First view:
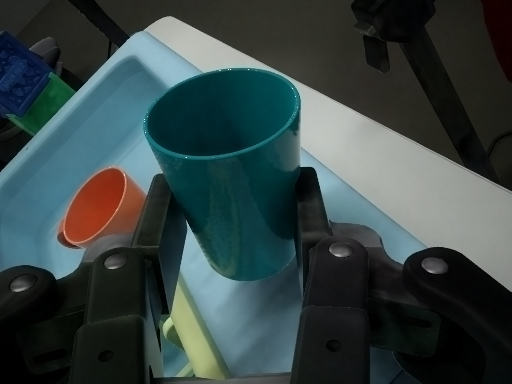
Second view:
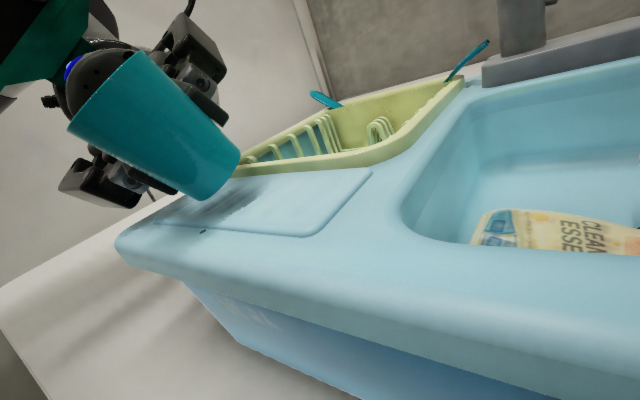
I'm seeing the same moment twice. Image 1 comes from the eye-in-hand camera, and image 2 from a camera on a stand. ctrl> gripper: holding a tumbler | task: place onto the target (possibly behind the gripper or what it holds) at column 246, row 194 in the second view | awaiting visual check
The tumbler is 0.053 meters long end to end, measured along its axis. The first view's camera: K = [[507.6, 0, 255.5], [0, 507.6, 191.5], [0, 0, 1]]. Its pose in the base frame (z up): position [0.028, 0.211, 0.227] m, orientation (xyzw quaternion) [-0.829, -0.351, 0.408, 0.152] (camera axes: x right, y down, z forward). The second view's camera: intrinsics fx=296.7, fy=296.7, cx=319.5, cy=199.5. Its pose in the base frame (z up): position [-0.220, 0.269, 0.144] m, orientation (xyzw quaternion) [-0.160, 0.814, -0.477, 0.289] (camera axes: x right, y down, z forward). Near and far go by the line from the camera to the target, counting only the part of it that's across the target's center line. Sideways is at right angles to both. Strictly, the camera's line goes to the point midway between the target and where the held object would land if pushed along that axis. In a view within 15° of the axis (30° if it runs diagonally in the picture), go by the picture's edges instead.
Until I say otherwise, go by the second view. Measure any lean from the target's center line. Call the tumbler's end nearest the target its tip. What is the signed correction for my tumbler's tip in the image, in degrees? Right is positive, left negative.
-26°
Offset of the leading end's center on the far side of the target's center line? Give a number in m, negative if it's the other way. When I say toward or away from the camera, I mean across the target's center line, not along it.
-0.0013
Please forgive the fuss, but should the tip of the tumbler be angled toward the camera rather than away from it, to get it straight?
Yes
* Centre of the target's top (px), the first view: (257, 273)
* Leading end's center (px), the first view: (251, 244)
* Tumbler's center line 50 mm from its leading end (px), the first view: (223, 117)
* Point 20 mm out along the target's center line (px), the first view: (222, 246)
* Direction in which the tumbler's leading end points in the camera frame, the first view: [0.14, 0.73, 0.67]
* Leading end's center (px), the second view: (219, 175)
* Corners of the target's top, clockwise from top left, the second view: (147, 219), (218, 178), (377, 162), (309, 229)
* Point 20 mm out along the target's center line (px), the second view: (229, 158)
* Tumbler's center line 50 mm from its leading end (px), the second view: (113, 96)
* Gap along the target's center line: 0.0146 m
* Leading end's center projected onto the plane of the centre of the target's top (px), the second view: (232, 201)
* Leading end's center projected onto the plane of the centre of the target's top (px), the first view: (276, 264)
